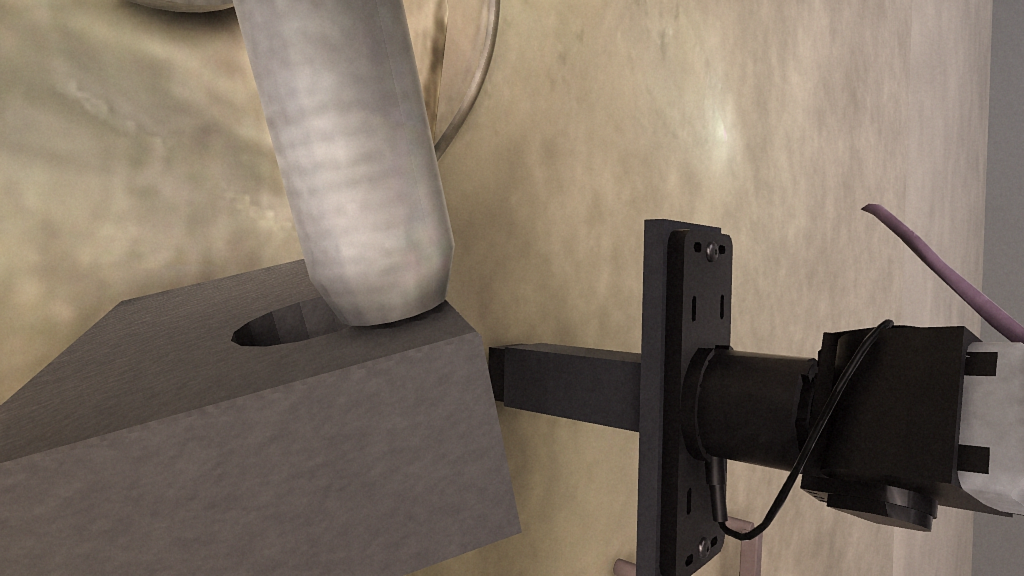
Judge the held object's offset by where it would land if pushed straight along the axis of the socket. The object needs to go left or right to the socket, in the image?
Left
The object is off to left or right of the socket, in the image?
Right
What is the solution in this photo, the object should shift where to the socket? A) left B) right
A
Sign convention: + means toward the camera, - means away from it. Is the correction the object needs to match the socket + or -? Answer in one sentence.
The correction is -.
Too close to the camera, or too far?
Too close.
